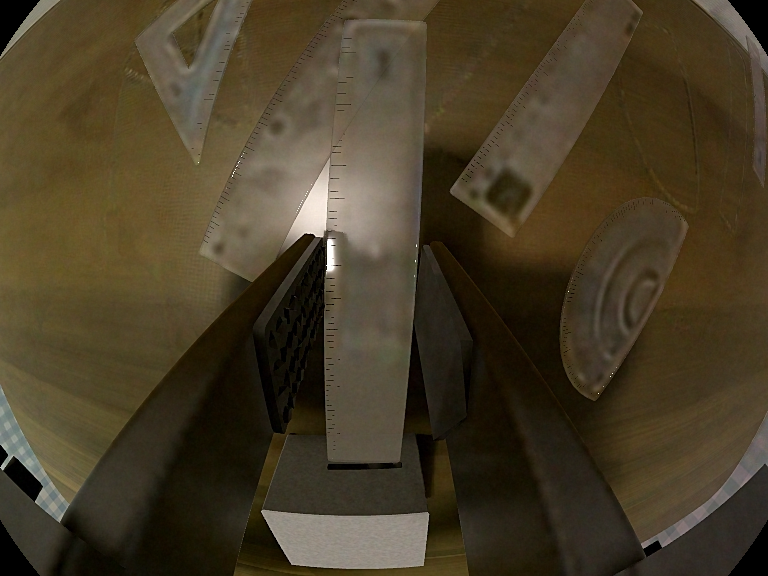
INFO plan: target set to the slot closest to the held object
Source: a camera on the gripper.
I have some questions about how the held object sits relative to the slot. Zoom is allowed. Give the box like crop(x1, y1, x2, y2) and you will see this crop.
crop(170, 216, 530, 576)
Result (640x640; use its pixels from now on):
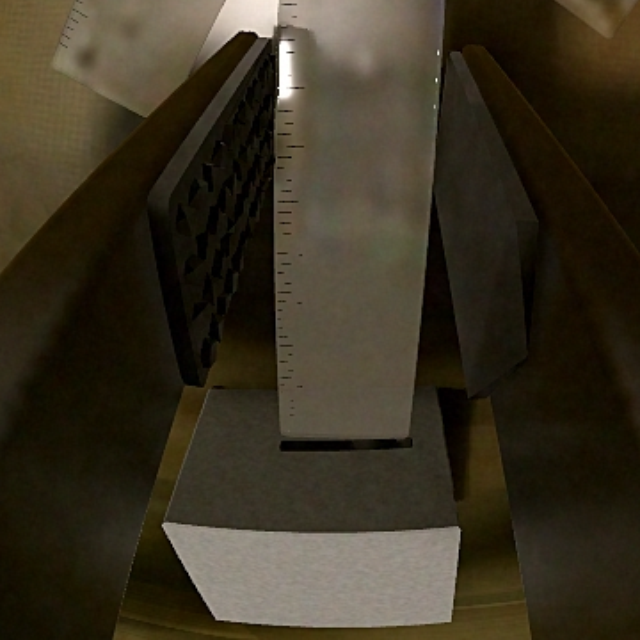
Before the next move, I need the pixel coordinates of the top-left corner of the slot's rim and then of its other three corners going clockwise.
[280, 440], [412, 437], [413, 447], [278, 450]
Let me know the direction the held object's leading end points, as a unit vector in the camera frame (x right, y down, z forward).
[-0.05, 0.98, 0.18]
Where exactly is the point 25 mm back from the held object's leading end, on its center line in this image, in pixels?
[346, 346]
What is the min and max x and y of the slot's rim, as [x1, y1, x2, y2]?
[278, 437, 413, 450]
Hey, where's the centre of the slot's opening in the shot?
[345, 445]
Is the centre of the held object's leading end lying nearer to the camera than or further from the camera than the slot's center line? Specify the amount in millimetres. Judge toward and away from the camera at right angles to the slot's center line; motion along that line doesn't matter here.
nearer, 0.4 mm
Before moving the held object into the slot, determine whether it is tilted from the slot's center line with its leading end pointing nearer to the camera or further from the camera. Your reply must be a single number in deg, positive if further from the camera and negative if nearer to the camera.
-3
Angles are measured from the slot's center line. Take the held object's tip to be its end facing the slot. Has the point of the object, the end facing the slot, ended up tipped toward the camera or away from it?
Toward the camera
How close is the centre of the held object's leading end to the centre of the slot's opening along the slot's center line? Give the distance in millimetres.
2.9 mm
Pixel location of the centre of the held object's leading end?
[343, 438]
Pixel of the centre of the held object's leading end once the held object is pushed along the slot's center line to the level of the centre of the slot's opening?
[344, 446]
